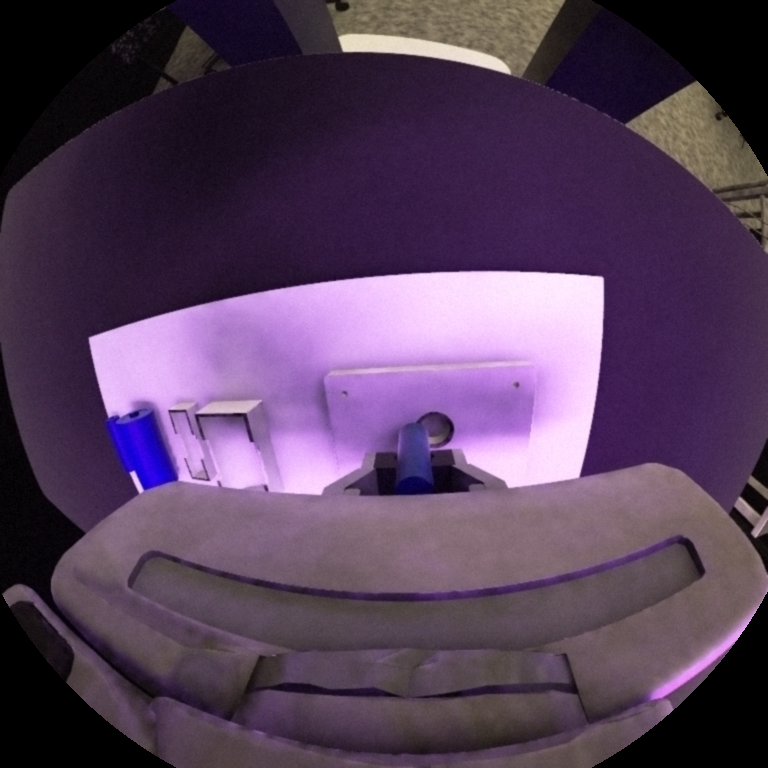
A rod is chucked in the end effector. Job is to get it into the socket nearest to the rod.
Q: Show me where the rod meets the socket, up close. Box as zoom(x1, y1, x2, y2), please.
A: zoom(340, 370, 470, 500)
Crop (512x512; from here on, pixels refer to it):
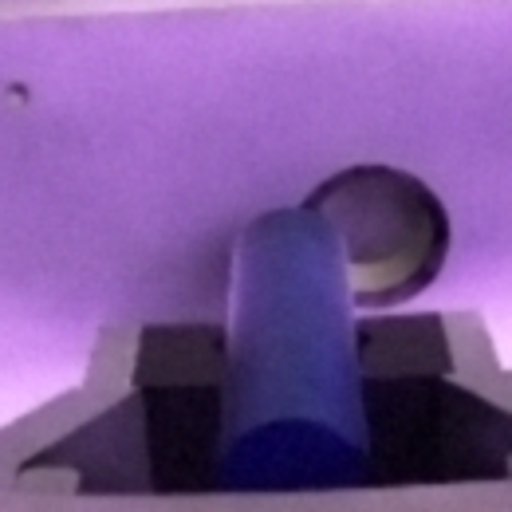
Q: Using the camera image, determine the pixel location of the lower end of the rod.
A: (290, 257)
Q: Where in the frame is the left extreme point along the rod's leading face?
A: (233, 262)
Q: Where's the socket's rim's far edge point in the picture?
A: (373, 294)
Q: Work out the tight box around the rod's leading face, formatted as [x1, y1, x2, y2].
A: [233, 205, 347, 306]
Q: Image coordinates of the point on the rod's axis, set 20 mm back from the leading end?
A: (292, 334)
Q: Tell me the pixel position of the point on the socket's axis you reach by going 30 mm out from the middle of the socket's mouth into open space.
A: (387, 357)
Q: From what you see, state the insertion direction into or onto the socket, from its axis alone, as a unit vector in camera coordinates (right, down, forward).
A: [0.08, -0.31, 0.95]
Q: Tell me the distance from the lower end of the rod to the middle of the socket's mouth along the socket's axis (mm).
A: 0.5
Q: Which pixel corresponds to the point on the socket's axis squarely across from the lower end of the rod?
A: (370, 240)
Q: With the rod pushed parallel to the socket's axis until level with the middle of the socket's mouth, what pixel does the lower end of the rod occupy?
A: (290, 255)
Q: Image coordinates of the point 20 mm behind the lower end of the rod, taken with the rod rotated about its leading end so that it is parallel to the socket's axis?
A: (291, 333)
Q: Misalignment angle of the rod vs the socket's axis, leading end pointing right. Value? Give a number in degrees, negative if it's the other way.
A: 0
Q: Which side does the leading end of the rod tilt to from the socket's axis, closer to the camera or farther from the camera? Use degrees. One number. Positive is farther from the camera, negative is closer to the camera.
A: 0
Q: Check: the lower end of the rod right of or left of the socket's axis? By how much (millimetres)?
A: 11.0 mm left
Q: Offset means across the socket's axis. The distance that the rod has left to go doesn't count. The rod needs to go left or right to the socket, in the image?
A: Right
